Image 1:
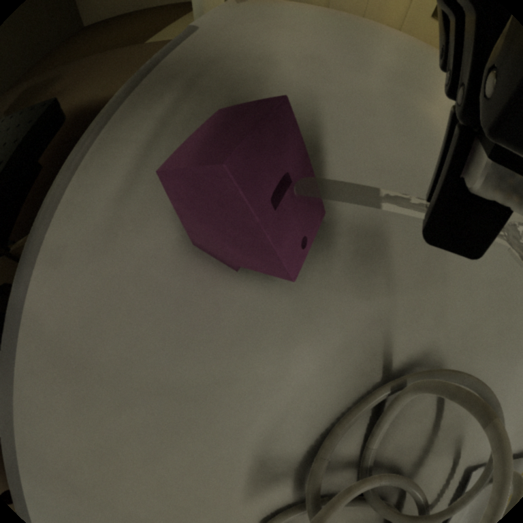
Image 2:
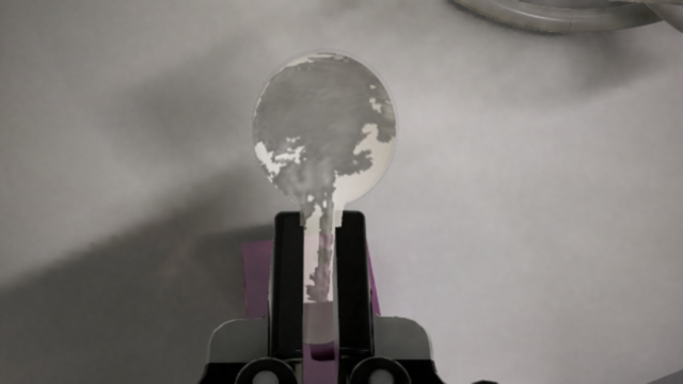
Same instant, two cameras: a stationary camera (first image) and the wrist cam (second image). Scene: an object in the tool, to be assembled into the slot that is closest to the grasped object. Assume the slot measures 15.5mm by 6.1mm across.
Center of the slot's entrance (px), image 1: [281, 189]
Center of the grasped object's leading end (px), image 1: [295, 185]
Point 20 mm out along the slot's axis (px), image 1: [335, 194]
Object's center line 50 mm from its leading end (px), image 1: [433, 216]
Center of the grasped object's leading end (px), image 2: [315, 341]
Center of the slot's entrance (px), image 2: [335, 350]
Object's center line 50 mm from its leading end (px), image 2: [319, 261]
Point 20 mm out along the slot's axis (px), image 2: [338, 330]
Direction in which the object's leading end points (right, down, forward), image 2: [-0.05, 0.58, 0.81]
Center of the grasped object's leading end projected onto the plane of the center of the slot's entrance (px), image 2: [315, 343]
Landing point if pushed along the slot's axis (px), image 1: [290, 184]
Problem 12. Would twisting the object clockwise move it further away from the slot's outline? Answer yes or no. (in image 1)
Yes
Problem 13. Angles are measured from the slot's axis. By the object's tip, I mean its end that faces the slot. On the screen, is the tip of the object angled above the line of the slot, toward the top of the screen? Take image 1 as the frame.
Yes
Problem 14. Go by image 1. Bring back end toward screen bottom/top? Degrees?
Toward screen top, 5°
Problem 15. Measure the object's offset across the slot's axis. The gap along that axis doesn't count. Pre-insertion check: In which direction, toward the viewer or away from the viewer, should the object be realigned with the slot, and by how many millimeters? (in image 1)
Toward the viewer, 6 mm
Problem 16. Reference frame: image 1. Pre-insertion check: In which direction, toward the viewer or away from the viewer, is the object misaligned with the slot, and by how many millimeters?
Away from the viewer, 6 mm
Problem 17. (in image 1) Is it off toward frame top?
Yes
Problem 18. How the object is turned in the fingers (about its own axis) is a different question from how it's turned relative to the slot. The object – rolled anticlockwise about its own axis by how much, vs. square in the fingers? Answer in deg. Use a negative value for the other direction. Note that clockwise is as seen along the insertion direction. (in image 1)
-2
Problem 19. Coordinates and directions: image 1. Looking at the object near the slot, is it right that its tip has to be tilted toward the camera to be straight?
No
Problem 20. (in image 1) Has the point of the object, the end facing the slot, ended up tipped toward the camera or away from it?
Toward the camera
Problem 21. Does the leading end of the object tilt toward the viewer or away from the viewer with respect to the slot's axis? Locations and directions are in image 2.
Toward
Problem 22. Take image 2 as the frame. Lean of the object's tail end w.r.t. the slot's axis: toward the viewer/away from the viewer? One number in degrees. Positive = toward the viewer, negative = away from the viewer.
-6
